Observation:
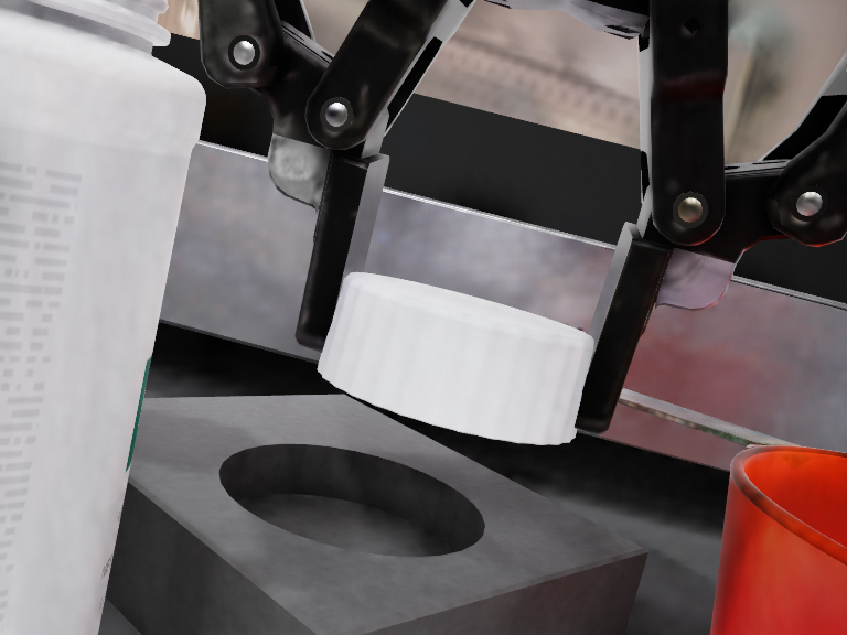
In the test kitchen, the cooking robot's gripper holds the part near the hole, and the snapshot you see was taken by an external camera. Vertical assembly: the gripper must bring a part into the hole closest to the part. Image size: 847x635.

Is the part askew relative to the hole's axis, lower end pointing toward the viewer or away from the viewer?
toward
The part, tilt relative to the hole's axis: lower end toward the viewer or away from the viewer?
toward
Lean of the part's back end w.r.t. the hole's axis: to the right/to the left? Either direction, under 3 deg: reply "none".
none
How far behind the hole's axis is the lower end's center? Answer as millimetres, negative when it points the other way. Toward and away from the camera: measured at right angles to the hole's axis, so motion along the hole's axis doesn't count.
+3.4
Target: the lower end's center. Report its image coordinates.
[445, 399]
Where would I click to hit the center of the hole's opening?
[354, 493]
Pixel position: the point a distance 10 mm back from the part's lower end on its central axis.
[458, 350]
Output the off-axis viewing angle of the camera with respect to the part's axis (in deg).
80
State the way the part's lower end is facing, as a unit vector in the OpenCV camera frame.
[-0.25, 0.96, 0.10]
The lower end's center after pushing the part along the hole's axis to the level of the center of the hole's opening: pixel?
[419, 503]
